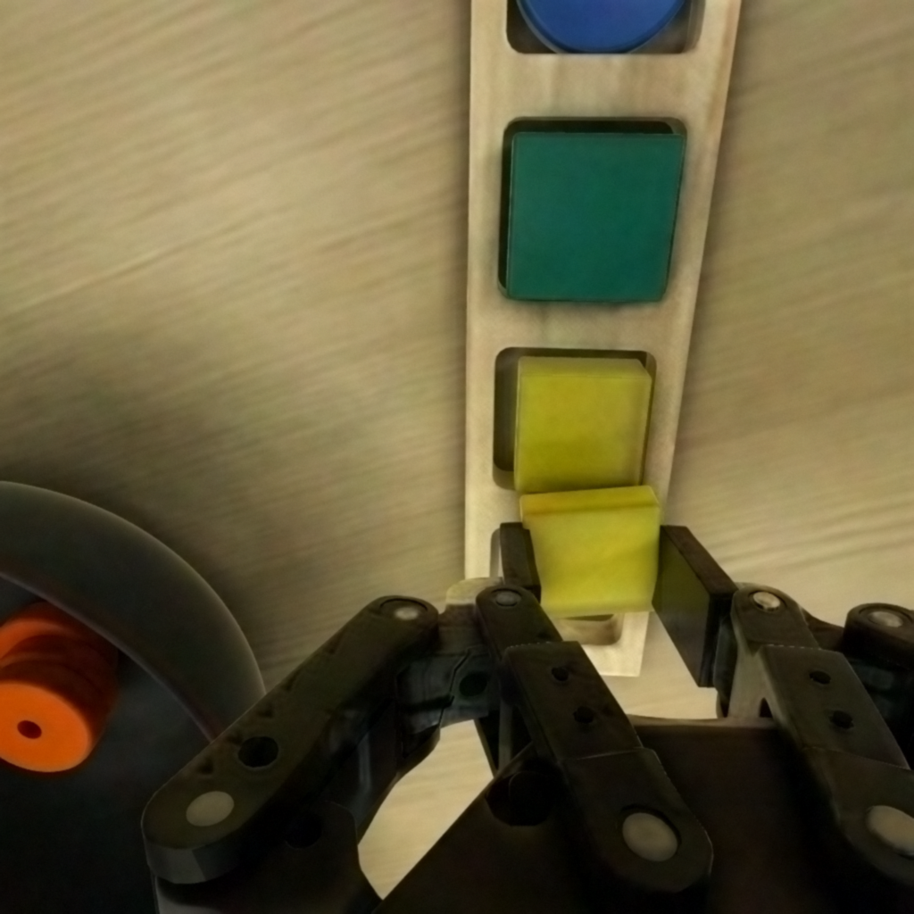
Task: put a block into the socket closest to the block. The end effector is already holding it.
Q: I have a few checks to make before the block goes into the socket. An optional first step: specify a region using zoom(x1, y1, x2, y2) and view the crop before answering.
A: zoom(330, 280, 810, 760)
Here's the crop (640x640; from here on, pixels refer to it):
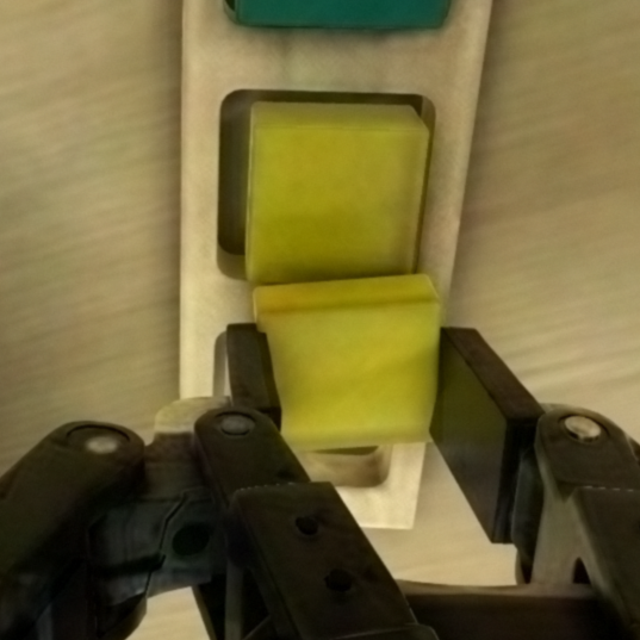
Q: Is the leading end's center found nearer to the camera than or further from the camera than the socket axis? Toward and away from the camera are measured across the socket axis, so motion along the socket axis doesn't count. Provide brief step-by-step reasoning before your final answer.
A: Leading end at (340, 348), socket at (303, 411)
Gap along the axis ≈ 9.9 mm
Pushed straight in, it lands at (335, 323)
Its miss has a component of 82.7 px nearer to the camera
Scale that way ≈ 4.07 px/mm
Offset = 82.7 / 4.07 = 20.3 mm
So: nearer
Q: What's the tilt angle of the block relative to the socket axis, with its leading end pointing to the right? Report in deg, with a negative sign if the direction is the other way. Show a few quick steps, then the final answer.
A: Leading end at (340, 348)
10 mm back along its center line: (349, 379)
If it were straight, that would be at (346, 376)
The difference has a component of 1.8 px to the right
At about 5.49 px/mm, that's 1.8 / 5.49 = 0.3 mm
Its back end leans asin(0.3 / 10) = 2° that way, so its leading end points to the left
So: -2
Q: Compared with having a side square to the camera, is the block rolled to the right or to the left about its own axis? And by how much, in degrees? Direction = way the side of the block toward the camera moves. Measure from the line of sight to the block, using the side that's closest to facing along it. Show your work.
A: Across its leading end, its midline runs from (257, 354) to (425, 342)
Square to the camera, that would run from (259, 367) to (424, 328)
So it's rolled about 11° to the right
So: right, 11 degrees
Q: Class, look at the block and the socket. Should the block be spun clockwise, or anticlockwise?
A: clockwise
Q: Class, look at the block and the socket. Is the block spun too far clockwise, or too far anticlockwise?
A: anticlockwise
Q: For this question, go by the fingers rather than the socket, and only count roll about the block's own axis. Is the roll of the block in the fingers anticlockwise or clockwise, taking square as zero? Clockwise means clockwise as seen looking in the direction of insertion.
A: anticlockwise
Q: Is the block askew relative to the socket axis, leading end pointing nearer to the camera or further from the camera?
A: nearer
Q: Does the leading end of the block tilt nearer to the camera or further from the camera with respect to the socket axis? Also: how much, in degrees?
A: nearer, 4 degrees
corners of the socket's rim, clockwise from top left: (214, 328), (407, 335), (387, 489), (209, 480)
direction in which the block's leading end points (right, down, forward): [0.02, -0.46, 0.89]
